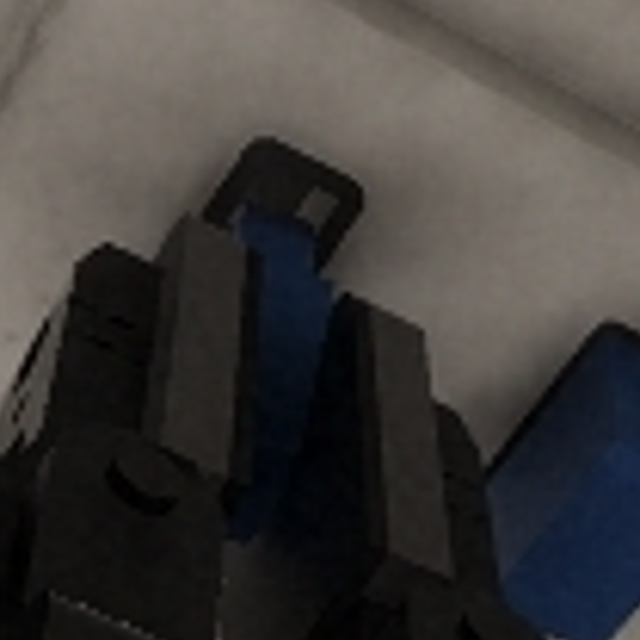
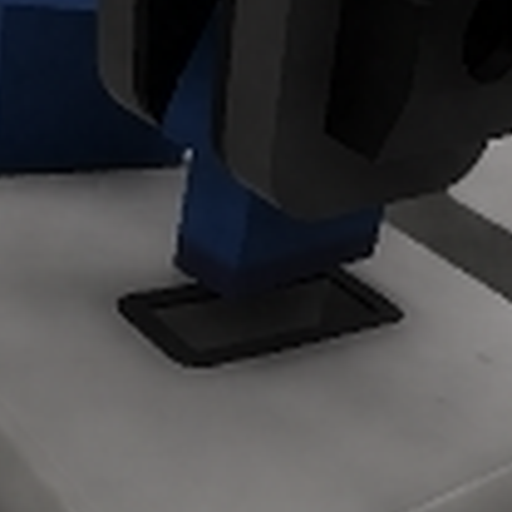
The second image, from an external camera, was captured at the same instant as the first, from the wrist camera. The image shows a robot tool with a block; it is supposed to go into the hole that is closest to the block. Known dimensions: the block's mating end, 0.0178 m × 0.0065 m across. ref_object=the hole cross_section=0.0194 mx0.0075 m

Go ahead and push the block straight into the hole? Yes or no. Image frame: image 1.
No. Twist the block 10° clockwise, as seen from its tail end. Then slide it straight in.
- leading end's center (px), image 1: [248, 293]
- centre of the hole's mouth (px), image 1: [250, 261]
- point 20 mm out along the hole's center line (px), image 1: [230, 396]
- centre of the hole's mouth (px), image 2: [270, 308]
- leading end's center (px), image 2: [280, 261]
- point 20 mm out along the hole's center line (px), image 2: [319, 81]
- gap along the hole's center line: 4.3 mm
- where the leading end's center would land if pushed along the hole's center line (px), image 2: [270, 305]
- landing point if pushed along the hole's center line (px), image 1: [252, 266]
